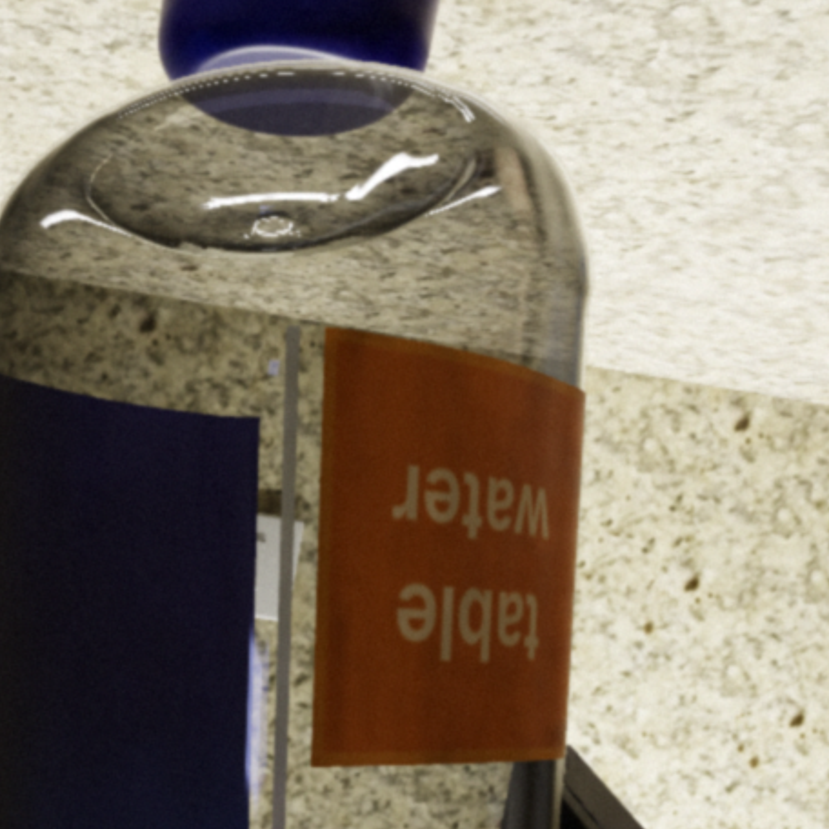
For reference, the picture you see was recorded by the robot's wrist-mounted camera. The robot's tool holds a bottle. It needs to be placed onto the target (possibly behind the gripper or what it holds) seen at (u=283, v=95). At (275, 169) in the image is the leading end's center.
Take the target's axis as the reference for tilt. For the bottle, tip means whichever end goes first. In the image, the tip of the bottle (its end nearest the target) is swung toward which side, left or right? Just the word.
left
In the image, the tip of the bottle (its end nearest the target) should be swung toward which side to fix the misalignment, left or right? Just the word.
right
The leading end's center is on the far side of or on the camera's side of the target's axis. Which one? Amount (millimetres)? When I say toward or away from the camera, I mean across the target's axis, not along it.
Camera's side, 0.1 mm
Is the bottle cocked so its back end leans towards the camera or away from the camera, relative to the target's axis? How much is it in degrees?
Towards, 1 deg
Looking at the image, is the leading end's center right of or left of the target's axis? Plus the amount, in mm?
Right, 0.4 mm
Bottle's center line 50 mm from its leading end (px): (262, 611)
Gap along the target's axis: 8.0 mm
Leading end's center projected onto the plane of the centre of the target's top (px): (287, 95)
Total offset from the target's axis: 0.4 mm
